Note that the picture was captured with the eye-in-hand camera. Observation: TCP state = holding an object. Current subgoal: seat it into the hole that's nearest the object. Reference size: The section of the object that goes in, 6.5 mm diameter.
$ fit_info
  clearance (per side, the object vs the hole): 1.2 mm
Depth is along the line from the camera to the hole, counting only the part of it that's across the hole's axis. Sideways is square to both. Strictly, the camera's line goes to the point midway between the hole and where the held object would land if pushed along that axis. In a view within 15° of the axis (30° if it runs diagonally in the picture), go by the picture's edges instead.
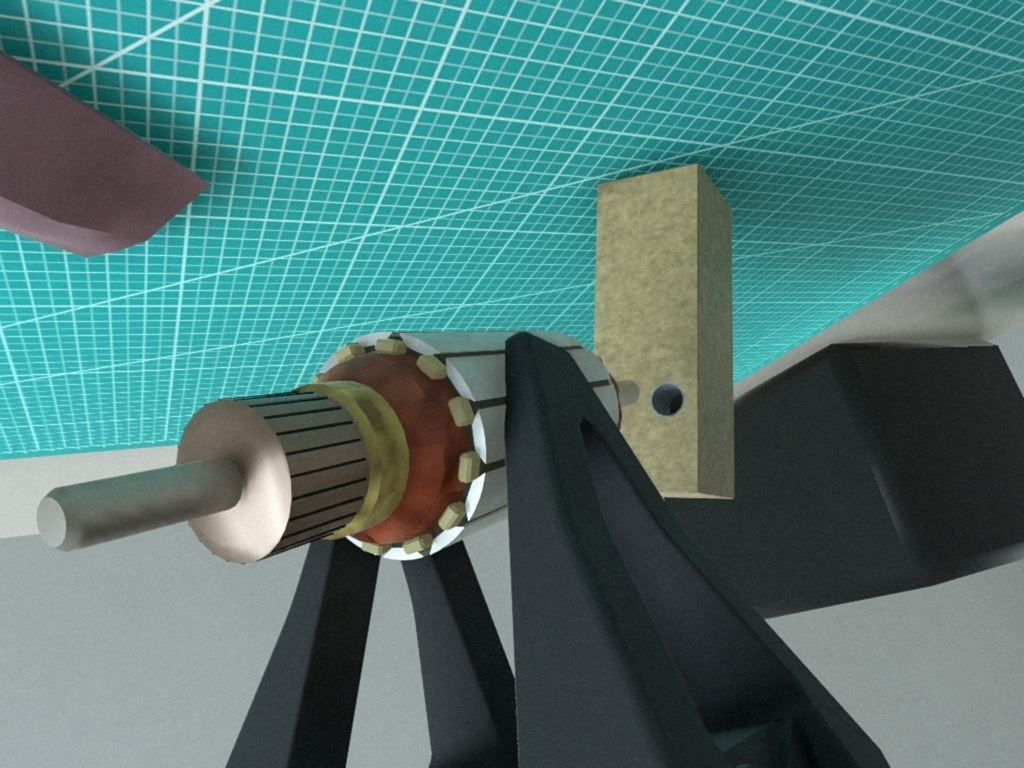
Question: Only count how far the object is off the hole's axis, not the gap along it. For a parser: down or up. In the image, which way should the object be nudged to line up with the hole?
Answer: up
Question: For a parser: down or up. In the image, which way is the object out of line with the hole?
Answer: down
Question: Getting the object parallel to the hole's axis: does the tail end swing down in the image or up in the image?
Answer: Up
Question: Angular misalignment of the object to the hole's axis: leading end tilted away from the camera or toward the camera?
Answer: Away
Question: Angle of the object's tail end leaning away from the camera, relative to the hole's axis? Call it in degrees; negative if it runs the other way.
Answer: -7.7
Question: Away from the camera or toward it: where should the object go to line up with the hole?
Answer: Toward it
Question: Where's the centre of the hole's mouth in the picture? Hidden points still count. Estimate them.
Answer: (667, 399)
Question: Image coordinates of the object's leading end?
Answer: (628, 392)
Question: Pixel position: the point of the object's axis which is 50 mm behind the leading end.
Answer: (539, 412)
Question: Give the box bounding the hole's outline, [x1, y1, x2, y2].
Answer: [651, 383, 682, 415]
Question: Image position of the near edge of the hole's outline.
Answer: (681, 406)
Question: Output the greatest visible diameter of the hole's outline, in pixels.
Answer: 32 px
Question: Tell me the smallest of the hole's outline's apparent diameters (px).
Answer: 30 px
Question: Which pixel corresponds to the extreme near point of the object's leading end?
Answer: (640, 397)
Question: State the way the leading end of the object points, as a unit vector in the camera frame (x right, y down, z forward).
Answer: [0.48, -0.07, 0.88]
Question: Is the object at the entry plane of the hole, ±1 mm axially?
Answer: No
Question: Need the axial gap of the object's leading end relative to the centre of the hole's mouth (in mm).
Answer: 23.2 mm
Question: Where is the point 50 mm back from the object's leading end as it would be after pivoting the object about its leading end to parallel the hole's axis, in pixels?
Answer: (530, 350)
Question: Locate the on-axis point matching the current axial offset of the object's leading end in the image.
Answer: (636, 385)
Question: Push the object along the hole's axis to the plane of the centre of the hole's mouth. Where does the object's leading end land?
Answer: (659, 405)
